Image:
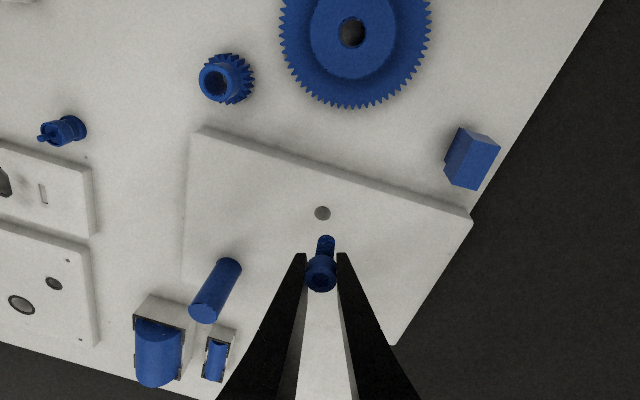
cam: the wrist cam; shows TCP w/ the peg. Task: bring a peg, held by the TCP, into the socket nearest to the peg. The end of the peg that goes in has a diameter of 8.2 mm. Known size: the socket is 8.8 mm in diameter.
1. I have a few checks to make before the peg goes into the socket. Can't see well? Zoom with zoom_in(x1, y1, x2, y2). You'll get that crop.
zoom_in(260, 170, 370, 280)
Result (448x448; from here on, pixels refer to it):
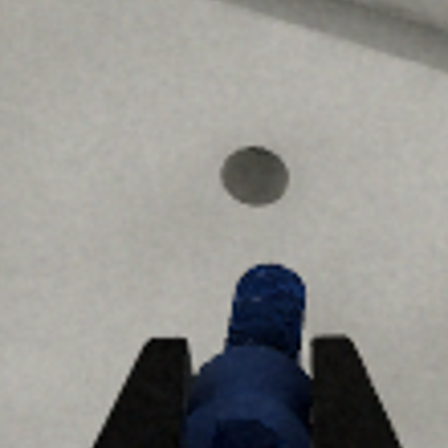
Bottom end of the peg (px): (271, 290)
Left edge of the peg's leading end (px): (236, 283)
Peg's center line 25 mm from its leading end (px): (250, 422)
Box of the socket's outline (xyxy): [221, 147, 288, 206]
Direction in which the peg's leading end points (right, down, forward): [0.10, -0.39, 0.92]
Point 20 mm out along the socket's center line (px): (235, 263)
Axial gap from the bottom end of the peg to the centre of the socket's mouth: 24.0 mm
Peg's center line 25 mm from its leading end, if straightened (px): (244, 440)
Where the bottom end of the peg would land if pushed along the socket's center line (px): (290, 184)
